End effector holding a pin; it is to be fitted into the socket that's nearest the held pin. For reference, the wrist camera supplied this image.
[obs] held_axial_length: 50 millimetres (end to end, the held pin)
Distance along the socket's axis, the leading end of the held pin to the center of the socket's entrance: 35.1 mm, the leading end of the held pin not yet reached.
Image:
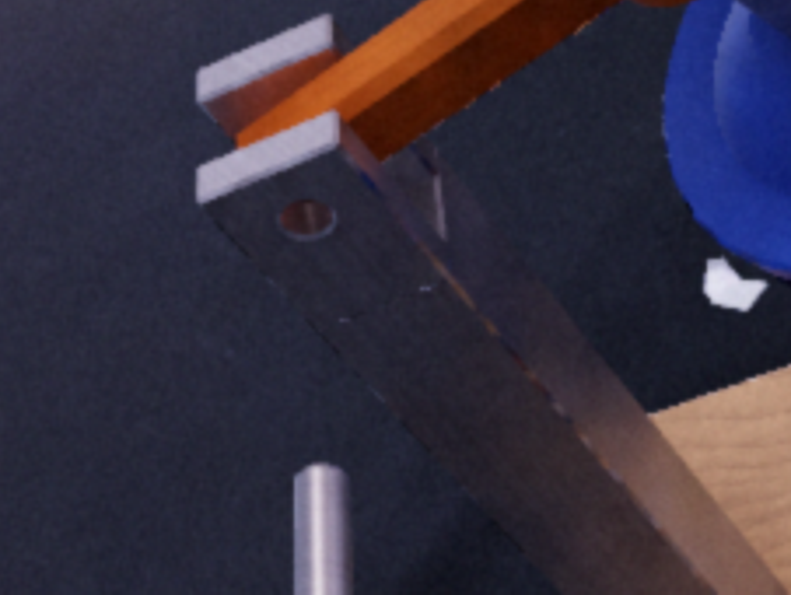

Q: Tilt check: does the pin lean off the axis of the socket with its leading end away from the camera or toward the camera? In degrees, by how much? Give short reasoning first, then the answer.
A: Leading end at (321, 472)
10 mm back along its center line: (323, 563)
If it were straight, that would be at (326, 559)
The difference has a component of 4.9 px away from the camera
At about 5.3 px/mm, that's 4.9 / 5.3 = 0.9 mm
Its tail end leans asin(0.9 / 10) = 5° that way, so its leading end points toward the camera
Final answer: 5 deg toward
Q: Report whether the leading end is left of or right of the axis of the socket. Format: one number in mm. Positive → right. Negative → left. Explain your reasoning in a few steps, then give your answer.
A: Leading end at (321, 472), socket at (306, 219)
Gap along the axis ≈ 35.1 mm
Pushed straight in, it lands at (309, 215)
Its miss has a component of 3.4 px right
Scale that way ≈ 8.16 px/mm
Offset = 3.4 / 8.16 = 0.4 mm
Final answer: 0.4
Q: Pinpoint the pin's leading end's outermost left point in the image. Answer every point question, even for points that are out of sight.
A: (294, 473)
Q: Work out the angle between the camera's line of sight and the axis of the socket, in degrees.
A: 50
